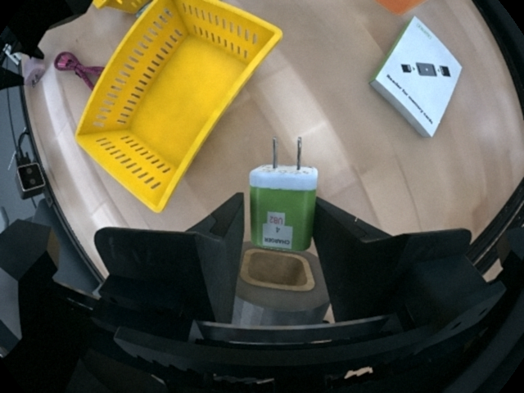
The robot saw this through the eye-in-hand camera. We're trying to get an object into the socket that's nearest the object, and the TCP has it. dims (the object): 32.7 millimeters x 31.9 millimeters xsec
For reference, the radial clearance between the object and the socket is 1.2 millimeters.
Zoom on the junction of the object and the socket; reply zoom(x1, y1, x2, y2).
zoom(170, 120, 380, 330)
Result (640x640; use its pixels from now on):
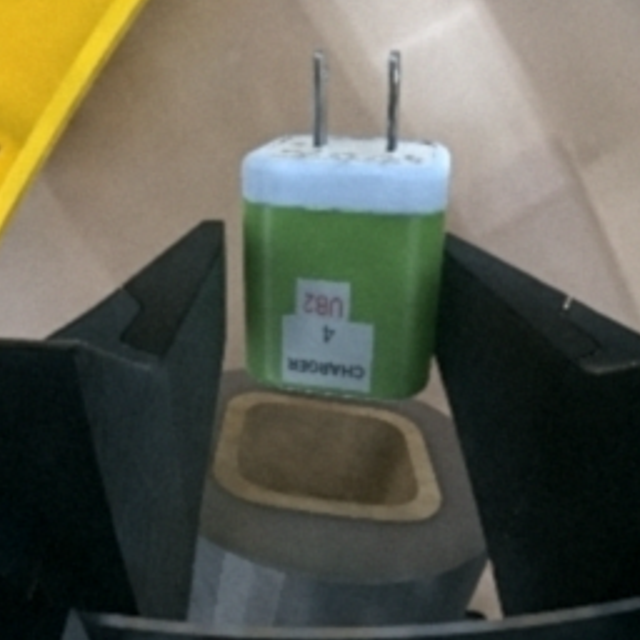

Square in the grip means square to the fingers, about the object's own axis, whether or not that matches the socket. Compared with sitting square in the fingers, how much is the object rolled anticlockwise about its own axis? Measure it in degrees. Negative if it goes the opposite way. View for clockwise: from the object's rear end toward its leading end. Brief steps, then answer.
Across its leading end, its midline runs from (262, 348) to (429, 367)
Square in the fingers, that would run from (258, 357) to (428, 357)
So it's rolled about 14° clockwise
Answer: -14

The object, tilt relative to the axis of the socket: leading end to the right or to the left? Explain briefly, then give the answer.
Leading end at (344, 358)
50 mm back along its center line: (354, 85)
If it were straight, that would be at (397, 90)
The difference has a component of 42.8 px to the left
At about 5.91 px/mm, that's 42.8 / 5.91 = 7.2 mm
Its rear end leans asin(7.2 / 50) = 8° that way, so its leading end points to the right
Answer: right

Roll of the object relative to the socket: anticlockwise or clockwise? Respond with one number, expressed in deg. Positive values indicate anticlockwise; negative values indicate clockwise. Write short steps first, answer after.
Across its leading end, its midline runs from (262, 348) to (429, 367)
Matched to the socket, that would run from (259, 356) to (428, 358)
So it's rolled about 13° clockwise
Answer: -13

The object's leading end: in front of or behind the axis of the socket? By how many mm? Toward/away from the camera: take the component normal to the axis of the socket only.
in front, 0.4 mm

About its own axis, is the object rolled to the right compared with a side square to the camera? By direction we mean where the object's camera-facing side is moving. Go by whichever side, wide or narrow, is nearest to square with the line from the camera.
no

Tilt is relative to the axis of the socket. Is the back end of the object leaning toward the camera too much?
Yes

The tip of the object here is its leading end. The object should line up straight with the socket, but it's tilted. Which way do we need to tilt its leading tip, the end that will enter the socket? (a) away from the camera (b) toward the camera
b

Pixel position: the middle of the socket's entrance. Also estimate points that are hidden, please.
(327, 449)

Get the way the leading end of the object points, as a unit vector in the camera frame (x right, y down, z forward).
[0.00, 0.96, 0.28]

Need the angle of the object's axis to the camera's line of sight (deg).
63 deg

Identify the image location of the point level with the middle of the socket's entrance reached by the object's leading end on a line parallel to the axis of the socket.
(323, 450)

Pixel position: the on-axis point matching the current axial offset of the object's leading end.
(348, 358)
